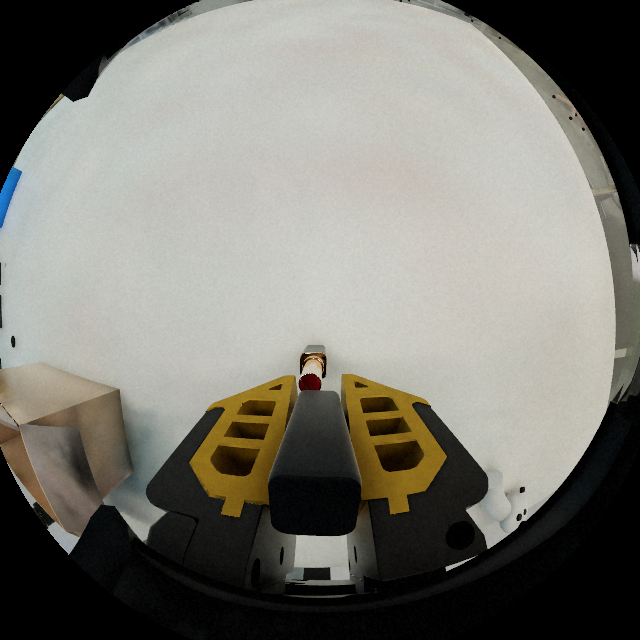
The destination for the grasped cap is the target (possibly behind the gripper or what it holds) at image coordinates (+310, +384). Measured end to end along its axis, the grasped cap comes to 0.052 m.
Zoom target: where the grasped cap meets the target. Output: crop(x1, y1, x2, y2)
crop(250, 370, 360, 480)
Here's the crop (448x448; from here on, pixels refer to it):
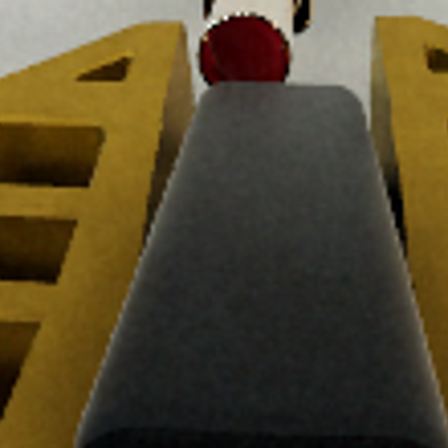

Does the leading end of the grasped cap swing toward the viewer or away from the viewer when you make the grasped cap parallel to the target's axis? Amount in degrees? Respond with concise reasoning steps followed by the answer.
Leading end at (278,162)
30 mm back along its center line: (271,323)
If it were straight, that would be at (272,339)
The difference has a component of 16.2 px toward the viewer
At about 13.8 px/mm, that's 16.2 / 13.8 = 1.2 mm
Its rear end leans asin(1.2 / 30) = 2° that way, so its leading end points away from the viewer
Answer: toward, 2°

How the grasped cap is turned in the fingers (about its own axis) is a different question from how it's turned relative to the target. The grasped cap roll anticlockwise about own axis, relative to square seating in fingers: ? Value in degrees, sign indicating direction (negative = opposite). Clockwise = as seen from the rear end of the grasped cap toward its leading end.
-3

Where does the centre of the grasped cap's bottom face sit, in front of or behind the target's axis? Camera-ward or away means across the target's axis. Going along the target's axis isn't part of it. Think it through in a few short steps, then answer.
Leading end at (278,162), target at (244,58)
Gap along the axis ≈ 9.7 mm
Pushed straight on, it lands at (280,126)
Its miss has a component of 64.7 px away from the viewer
Scale that way ≈ 9.7 px/mm
Offset = 64.7 / 9.7 = 6.7 mm
Answer: behind

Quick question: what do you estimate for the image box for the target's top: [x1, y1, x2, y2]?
[196, 11, 292, 103]

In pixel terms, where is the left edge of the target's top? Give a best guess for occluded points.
(196,53)

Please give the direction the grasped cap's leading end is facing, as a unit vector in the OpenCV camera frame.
[0.01, 0.04, 1.00]

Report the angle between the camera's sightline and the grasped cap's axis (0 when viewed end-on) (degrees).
19°
